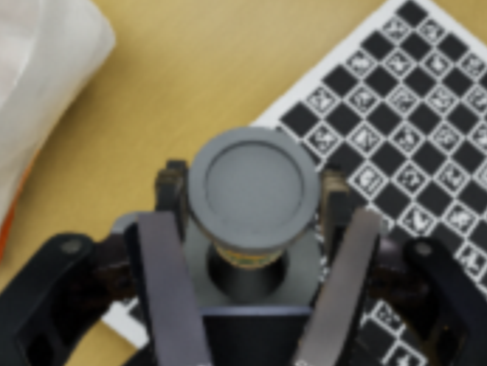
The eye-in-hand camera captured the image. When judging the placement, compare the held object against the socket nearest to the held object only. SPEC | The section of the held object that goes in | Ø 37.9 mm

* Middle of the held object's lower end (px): [250, 232]
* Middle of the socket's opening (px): [248, 260]
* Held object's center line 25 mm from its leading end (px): [252, 214]
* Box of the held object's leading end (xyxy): [212, 197, 287, 268]
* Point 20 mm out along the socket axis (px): [250, 248]
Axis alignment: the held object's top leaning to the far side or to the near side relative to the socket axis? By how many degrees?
0°
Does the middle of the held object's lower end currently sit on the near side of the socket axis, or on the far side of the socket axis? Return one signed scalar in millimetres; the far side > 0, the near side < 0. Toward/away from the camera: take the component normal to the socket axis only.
13
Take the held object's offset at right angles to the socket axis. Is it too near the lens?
No
